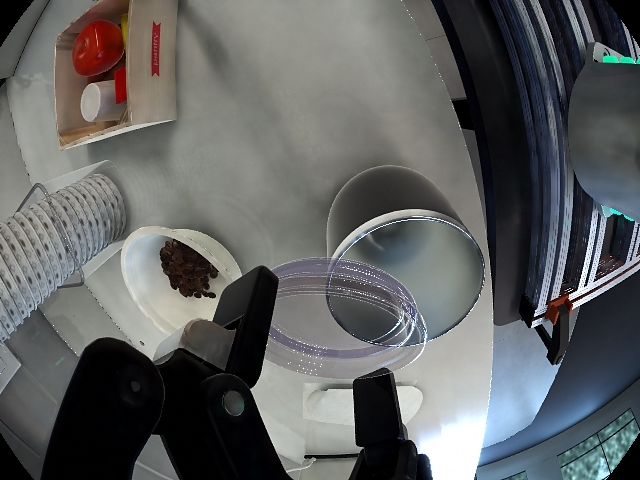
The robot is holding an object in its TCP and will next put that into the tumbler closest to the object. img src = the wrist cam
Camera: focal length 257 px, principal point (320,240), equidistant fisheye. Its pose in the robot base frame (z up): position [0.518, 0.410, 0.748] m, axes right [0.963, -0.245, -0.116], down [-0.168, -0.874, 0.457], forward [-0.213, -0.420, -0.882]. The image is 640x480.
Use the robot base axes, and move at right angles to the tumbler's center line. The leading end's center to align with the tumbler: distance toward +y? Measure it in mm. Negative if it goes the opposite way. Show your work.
Move to the right ≈ 35.1 mm, along [1.00, -0.08, 0.00]
Move further from the camera ≈ 2.2 mm, along [-0.08, -1.00, 0.00]
y: 35.1 × -0.08 + 2.2 × -1.0 = -5.0 mm
Answer: -5.0
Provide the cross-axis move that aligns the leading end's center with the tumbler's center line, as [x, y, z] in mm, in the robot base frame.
[34.8, -4.9, 0.0]
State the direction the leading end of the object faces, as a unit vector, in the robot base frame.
[0.08, 0.22, -0.97]
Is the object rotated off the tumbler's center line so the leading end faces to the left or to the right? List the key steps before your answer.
Leading end at (332,312)
10 mm back along its center line: (329,332)
If it were straight, that would be at (330,329)
The difference has a component of 1.5 px to the left
At about 2.41 px/mm, that's 1.5 / 2.41 = 0.6 mm
Its tail end leans asin(0.6 / 10) = 3° that way, so its leading end points to the right
Answer: right
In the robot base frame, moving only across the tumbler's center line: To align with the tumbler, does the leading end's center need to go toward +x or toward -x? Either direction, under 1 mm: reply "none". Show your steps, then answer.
Move to the right ≈ 35.1 mm, along [1.00, -0.08, 0.00]
Move further from the camera ≈ 2.2 mm, along [-0.08, -1.00, 0.00]
x: 35.1 × 1.0 + 2.2 × -0.08 = 34.9 mm
Answer: +x
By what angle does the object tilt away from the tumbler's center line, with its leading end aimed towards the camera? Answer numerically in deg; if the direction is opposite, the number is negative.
13
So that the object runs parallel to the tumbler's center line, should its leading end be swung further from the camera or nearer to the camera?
further
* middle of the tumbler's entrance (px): (408,294)
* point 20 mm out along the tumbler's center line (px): (416,324)
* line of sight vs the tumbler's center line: 41°
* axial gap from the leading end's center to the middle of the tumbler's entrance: 10.8 mm
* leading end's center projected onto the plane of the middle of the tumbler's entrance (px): (334,297)
